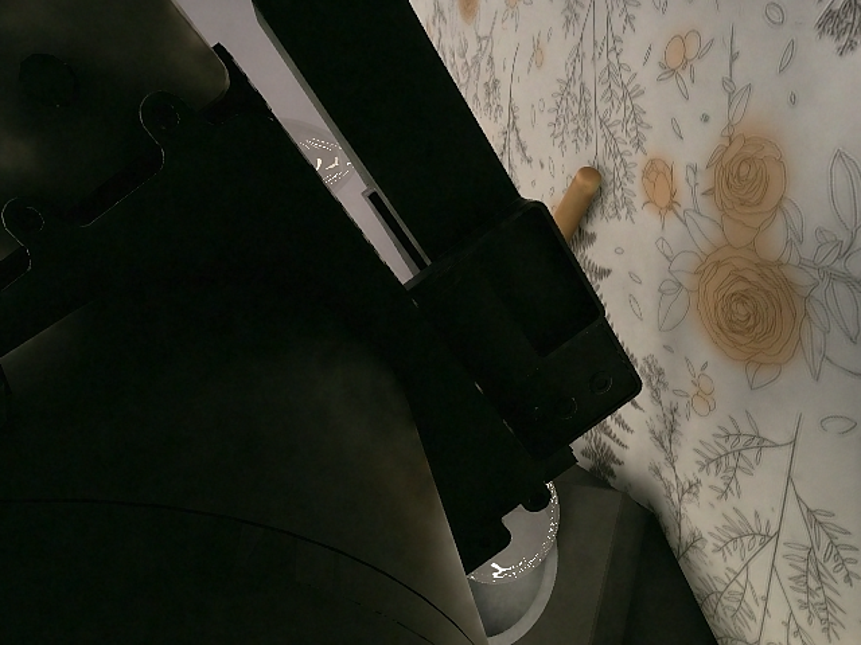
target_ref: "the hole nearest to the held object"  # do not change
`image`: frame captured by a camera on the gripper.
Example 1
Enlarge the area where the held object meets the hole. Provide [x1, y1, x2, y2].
[320, 295, 670, 645]
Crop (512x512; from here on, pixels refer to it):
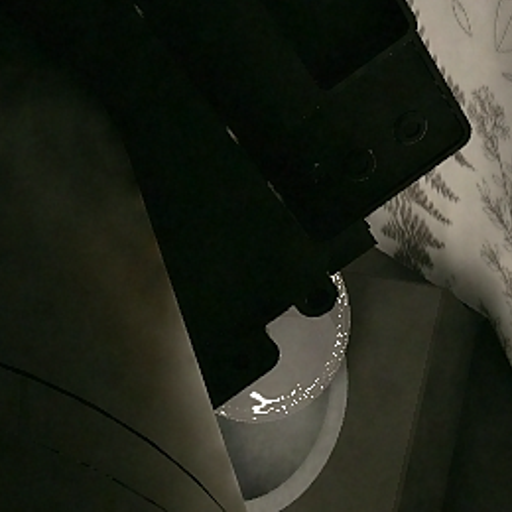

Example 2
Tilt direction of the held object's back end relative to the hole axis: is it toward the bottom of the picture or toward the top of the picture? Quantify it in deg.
1° down

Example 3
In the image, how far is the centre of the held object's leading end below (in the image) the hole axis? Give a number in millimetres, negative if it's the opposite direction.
-23

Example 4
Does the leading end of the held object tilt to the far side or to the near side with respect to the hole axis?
Far side
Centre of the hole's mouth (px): (240, 389)
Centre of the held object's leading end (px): (254, 316)
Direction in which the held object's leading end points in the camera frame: [0.43, 0.53, 0.73]
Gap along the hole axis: 10 mm
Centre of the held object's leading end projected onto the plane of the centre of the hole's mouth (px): (270, 328)
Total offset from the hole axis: 23 mm
